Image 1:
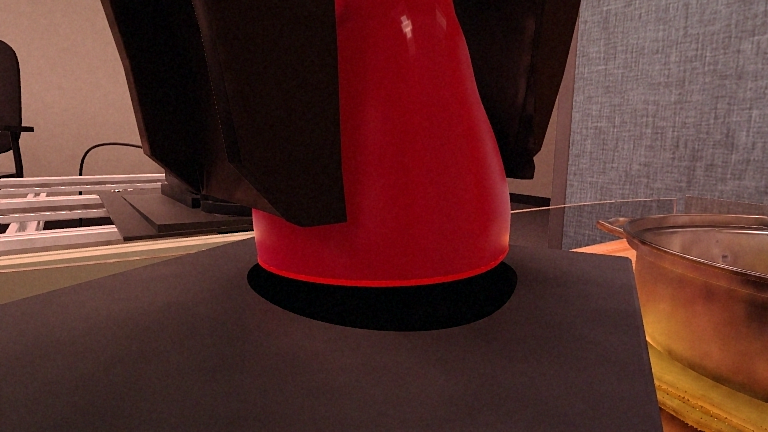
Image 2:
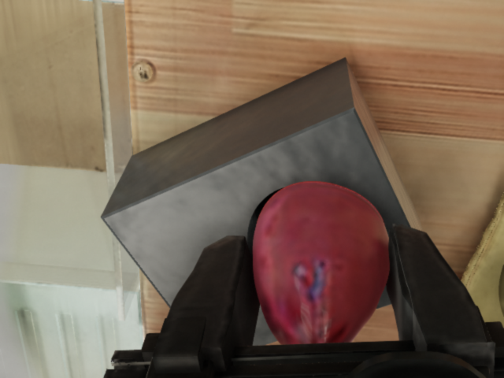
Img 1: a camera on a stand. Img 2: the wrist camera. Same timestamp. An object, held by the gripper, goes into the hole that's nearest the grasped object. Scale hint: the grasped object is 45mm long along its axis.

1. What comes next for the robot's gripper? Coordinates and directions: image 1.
Tilt the object's tail end 3.2° right and 2.9° toward the camera, pivoting on its leading end. Move the object 3.1 mm toward the camera. Then push it straight in.
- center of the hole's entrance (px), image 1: [385, 273]
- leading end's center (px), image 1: [386, 251]
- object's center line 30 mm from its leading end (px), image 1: [378, 59]
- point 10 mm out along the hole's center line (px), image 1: [386, 209]
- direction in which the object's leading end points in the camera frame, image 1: [0.04, 0.99, 0.11]
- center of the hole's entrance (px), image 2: [309, 243]
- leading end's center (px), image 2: [316, 242]
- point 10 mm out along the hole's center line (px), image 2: [310, 262]
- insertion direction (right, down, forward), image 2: [0.07, -0.52, 0.85]
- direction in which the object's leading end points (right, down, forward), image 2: [0.09, -0.46, 0.89]
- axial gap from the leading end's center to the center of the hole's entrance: 2.7 mm
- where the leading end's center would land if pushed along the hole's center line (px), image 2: [316, 237]
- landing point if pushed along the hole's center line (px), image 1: [386, 268]
